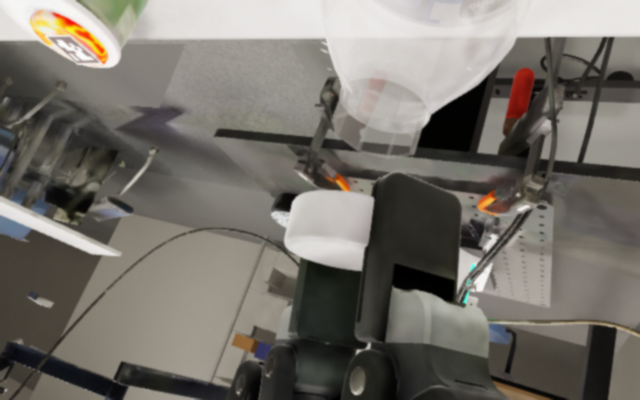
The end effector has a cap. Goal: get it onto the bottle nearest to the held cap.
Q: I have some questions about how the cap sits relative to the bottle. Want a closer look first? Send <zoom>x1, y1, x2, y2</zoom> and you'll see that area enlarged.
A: <zoom>270, 20, 520, 270</zoom>
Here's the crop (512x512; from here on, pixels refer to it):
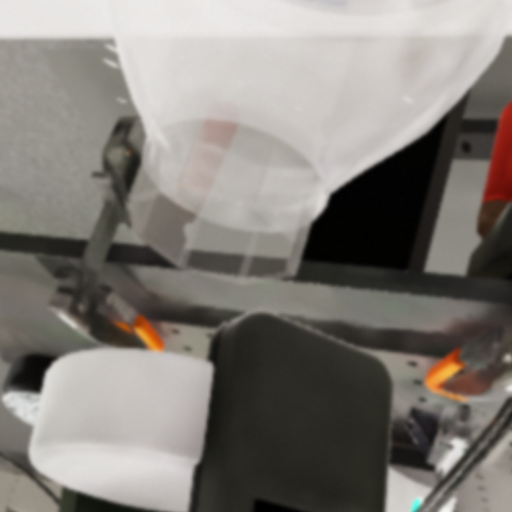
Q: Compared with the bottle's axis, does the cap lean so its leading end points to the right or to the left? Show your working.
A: Leading end at (163, 391)
10 mm back along its center line: (150, 469)
If it were straight, that would be at (138, 466)
The difference has a component of 12.1 px to the right
At about 8.3 px/mm, that's 12.1 / 8.3 = 1.5 mm
Its rear end leans asin(1.5 / 10) = 9° that way, so its leading end points to the left
So: Left
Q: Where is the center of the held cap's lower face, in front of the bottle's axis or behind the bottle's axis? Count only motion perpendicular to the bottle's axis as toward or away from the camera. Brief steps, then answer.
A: Leading end at (163, 391), bottle at (214, 237)
Gap along the axis ≈ 21.1 mm
Pushed straight on, it lands at (212, 247)
Its miss has a component of 9.9 px away from the viewer
Scale that way ≈ 3.62 px/mm
Offset = 9.9 / 3.62 = 2.7 mm
So: Behind
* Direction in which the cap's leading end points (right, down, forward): [0.18, -0.92, 0.33]
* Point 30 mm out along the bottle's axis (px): (141, 451)
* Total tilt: 8 degrees
